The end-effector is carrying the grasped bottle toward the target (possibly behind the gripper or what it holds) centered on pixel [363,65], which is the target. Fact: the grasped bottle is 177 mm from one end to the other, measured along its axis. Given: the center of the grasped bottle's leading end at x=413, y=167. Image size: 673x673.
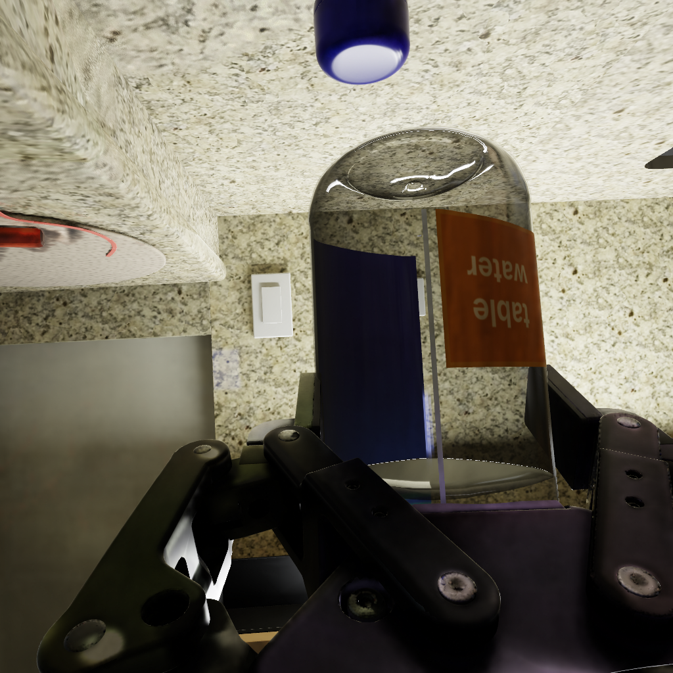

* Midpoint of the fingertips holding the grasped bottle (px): x=418, y=388
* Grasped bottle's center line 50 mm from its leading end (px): x=422, y=319
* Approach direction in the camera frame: [-0.05, -1.00, 0.05]
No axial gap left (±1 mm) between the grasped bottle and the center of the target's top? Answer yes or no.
No
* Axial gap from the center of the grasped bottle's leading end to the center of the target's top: 33.9 mm
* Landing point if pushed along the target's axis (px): x=406, y=66
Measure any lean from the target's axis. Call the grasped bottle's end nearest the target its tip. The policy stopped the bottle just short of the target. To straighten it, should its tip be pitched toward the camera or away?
Its tip should be pitched toward the camera.
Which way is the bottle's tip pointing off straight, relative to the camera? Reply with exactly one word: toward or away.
away
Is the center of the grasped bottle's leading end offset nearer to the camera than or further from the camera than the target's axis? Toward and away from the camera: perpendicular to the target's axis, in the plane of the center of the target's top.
Further
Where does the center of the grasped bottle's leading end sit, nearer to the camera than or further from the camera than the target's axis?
Further
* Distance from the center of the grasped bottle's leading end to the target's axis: 14.6 mm
